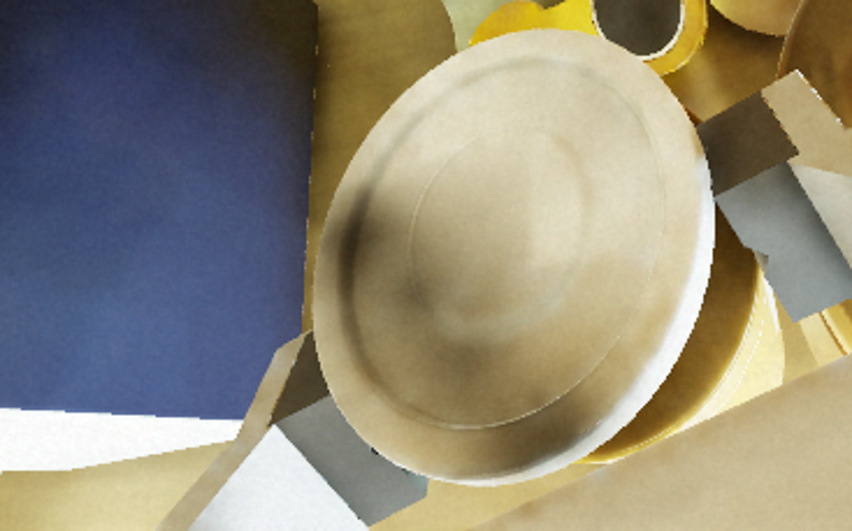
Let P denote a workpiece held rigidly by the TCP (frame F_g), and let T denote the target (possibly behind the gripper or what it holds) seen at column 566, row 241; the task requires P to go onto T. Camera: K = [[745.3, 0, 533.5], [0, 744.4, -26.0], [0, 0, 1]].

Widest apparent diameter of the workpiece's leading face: 459 px
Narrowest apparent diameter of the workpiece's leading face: 359 px
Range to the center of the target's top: 10.3 cm
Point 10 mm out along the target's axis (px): (545, 222)
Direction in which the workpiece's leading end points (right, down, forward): [0.47, 0.58, 0.67]
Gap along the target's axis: 13.8 mm
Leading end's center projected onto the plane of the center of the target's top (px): (541, 255)

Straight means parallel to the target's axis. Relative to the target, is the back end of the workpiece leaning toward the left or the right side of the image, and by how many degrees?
Toward the left side, 11.1 degrees

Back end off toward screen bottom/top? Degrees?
Toward screen top, 6.8°

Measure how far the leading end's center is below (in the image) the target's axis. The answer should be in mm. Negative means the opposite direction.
1.4
